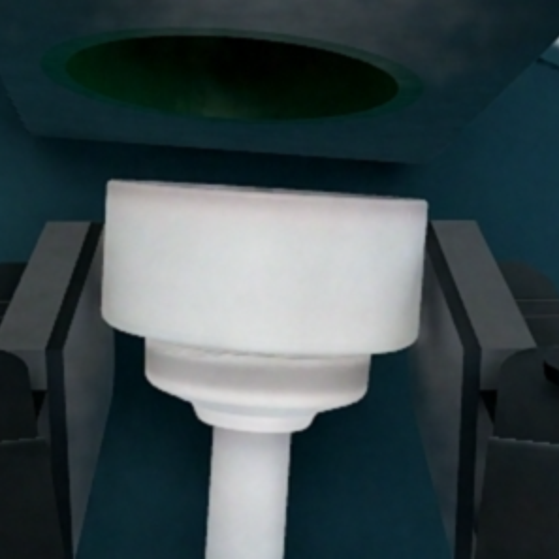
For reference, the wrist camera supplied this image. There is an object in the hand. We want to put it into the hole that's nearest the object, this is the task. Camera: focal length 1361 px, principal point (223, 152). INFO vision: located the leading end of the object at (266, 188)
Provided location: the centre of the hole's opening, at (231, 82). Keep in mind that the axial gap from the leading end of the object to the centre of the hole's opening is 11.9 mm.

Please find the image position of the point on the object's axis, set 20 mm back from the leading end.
(256, 370)
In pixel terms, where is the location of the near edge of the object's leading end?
(269, 192)
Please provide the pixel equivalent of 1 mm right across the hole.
8.9
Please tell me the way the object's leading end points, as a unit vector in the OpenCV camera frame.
[0.06, -1.00, 0.01]
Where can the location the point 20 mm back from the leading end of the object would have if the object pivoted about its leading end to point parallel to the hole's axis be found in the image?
(255, 372)
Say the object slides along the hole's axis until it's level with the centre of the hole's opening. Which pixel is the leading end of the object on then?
(273, 84)
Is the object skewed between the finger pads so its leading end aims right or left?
Right
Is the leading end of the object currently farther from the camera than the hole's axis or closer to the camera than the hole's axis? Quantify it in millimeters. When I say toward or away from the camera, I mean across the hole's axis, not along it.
0.2 mm closer
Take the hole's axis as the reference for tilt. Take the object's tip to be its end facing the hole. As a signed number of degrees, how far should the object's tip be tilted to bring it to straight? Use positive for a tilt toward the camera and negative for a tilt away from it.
-11°
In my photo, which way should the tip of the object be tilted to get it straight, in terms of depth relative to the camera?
Away from the camera
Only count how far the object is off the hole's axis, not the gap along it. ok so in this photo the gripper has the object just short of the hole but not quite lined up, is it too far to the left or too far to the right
too far to the right
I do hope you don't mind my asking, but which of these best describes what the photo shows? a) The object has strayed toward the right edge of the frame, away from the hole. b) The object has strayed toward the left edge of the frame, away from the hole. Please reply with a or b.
a
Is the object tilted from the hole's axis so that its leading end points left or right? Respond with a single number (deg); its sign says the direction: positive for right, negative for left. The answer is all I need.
0
